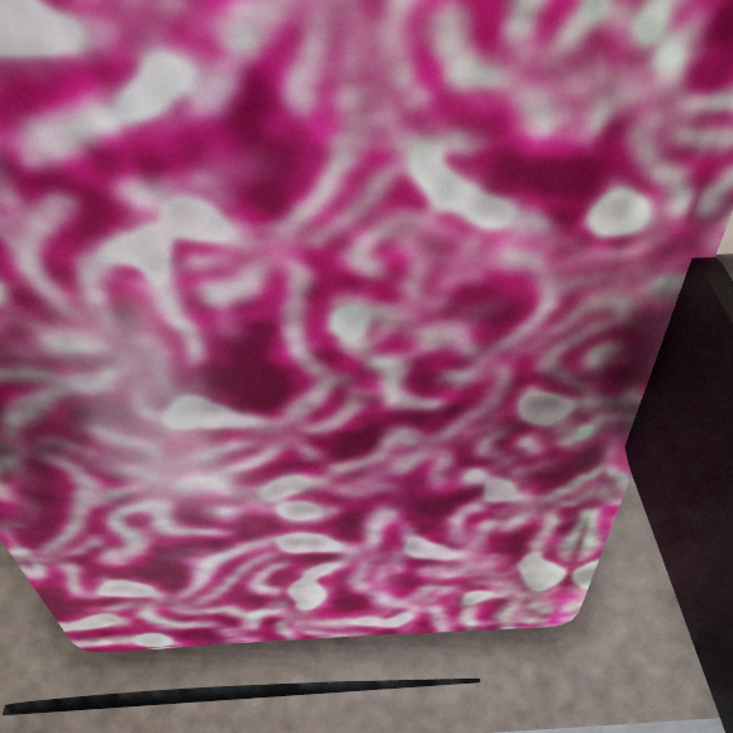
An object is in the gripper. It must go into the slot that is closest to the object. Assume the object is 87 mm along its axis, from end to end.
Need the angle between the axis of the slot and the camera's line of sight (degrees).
28
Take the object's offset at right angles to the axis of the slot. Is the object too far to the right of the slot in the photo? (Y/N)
Y
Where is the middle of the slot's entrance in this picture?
(247, 691)
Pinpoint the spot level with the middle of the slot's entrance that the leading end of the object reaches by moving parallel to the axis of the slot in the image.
(334, 680)
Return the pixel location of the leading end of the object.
(331, 637)
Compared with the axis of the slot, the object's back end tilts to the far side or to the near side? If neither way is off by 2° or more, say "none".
near side
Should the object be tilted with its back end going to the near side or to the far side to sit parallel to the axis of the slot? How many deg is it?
5° to the far side
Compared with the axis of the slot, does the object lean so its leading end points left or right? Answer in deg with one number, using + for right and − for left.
1
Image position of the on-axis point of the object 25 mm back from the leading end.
(319, 521)
